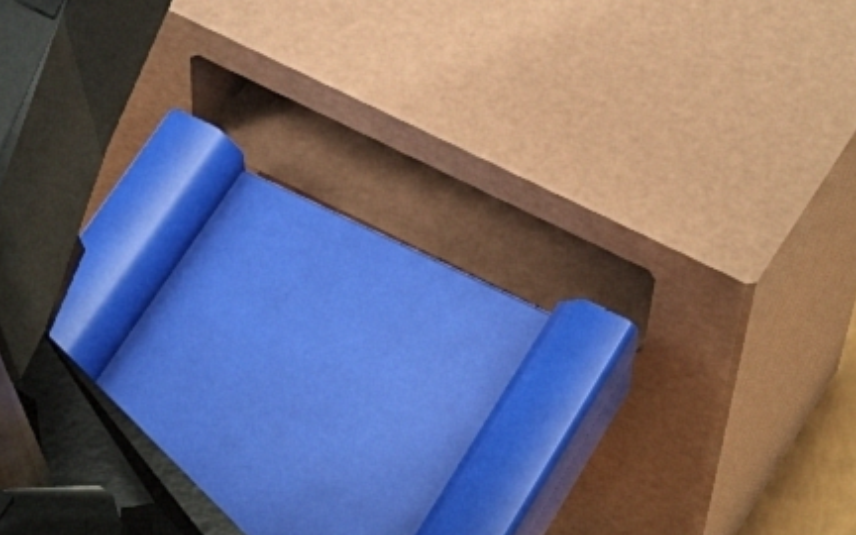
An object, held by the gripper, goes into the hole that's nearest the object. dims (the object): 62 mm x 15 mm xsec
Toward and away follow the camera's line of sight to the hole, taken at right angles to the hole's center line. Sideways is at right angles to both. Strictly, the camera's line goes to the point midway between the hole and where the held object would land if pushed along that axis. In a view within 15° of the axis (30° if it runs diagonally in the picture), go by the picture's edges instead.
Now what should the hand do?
Tilt the object's rear end 3° left and 7° to the near side, pivoting on its leading end. Move the object 1.7 mm left and 2.3 mm to the far side. Then push it straight in.
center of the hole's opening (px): (414, 202)
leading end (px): (400, 244)
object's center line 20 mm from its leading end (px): (314, 376)
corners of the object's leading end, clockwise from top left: (170, 103), (639, 323), (633, 386), (180, 172)
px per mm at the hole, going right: 8.4
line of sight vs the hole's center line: 56°
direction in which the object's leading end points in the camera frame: [0.48, -0.75, 0.45]
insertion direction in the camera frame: [0.50, -0.67, 0.56]
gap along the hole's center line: 7.5 mm
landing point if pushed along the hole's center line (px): (432, 202)
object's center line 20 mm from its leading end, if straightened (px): (311, 362)
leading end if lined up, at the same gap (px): (383, 244)
